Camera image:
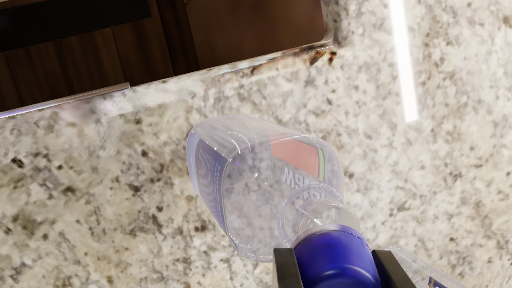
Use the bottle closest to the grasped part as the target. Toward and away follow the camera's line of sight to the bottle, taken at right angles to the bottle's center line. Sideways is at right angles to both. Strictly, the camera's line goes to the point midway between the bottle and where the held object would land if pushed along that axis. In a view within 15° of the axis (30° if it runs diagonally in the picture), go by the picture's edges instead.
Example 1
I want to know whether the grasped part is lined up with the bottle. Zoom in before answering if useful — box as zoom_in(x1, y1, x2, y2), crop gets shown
zoom_in(230, 108, 410, 288)
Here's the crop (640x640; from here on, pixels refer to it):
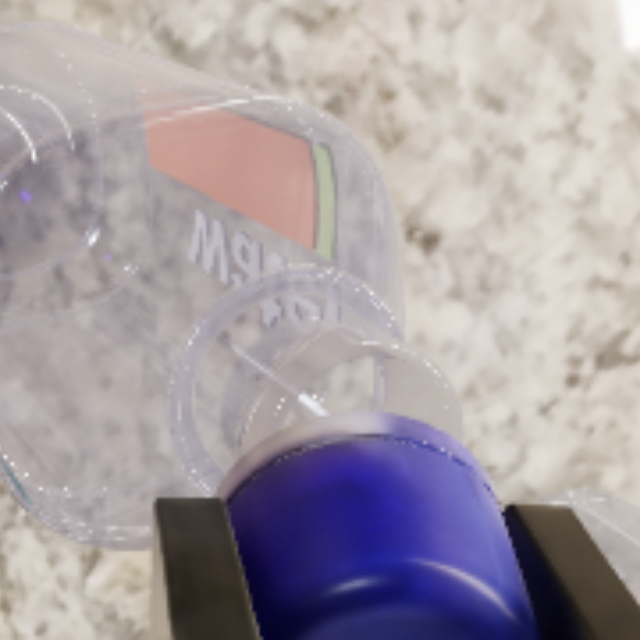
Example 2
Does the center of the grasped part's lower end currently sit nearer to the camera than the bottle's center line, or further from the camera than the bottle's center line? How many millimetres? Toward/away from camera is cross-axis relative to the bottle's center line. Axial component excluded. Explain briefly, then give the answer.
Leading end at (351, 527), bottle at (364, 450)
Gap along the axis ≈ 10.0 mm
Pushed straight on, it lands at (310, 492)
Its miss has a component of 17.4 px nearer to the camera
Scale that way ≈ 7.68 px/mm
Offset = 17.4 / 7.68 = 2.3 mm
Answer: nearer, 2.3 mm
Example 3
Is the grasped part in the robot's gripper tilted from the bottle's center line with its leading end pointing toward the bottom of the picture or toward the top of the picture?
up
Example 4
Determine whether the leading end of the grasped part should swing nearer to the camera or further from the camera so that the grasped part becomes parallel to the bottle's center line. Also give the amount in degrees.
nearer, 1 degree
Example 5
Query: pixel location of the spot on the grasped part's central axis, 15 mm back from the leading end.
(373, 632)
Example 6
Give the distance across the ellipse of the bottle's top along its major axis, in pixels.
223 px
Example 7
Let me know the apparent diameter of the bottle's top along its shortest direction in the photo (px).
190 px
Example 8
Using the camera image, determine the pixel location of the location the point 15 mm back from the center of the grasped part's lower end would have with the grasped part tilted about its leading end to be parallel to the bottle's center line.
(421, 588)
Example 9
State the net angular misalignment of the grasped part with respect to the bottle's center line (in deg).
25 degrees
